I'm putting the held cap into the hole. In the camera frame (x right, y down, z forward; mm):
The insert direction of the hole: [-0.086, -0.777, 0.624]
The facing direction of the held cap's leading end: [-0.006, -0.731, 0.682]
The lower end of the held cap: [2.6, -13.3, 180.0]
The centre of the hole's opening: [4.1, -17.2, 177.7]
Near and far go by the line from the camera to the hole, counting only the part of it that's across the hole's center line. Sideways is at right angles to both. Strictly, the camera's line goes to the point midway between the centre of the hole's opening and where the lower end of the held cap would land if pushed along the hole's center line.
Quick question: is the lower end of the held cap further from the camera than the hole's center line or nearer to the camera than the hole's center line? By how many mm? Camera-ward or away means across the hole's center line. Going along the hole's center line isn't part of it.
4.1 mm further

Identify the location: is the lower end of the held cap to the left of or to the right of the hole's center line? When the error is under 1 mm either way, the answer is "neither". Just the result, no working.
left

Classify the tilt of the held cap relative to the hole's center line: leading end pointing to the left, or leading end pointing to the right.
right

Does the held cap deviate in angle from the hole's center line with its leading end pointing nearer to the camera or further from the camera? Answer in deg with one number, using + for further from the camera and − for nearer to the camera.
5
